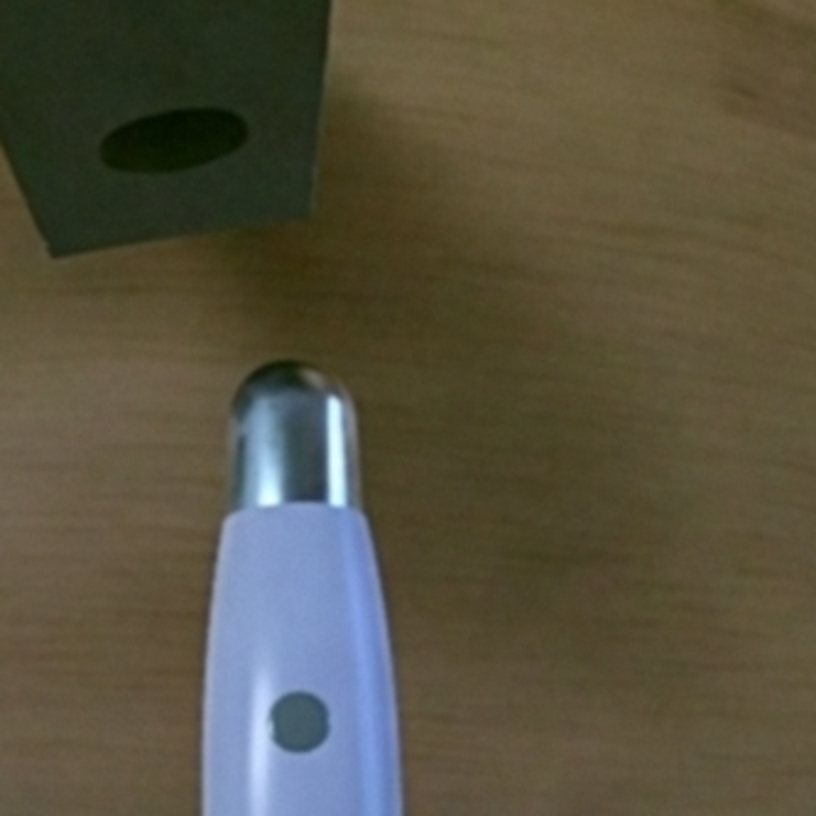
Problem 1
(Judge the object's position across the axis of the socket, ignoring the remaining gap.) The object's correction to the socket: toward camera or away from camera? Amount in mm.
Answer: Away from camera, 4.5 mm.

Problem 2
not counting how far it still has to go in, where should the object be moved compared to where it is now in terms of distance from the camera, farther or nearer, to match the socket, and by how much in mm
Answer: farther, 4.5 mm

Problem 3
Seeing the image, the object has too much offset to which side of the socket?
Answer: The right

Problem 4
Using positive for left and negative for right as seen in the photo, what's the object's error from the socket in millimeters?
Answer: -8.4 mm

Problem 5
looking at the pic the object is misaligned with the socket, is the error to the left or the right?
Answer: to the right

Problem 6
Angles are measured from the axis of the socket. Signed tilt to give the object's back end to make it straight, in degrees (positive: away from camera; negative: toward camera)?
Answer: +11°

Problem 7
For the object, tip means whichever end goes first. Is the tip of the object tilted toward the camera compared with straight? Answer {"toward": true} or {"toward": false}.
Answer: {"toward": false}

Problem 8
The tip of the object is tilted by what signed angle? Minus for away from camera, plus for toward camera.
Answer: -11°

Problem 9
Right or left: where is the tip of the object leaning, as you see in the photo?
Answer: right

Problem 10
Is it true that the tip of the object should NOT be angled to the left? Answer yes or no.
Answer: no

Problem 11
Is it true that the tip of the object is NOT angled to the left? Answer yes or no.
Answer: yes
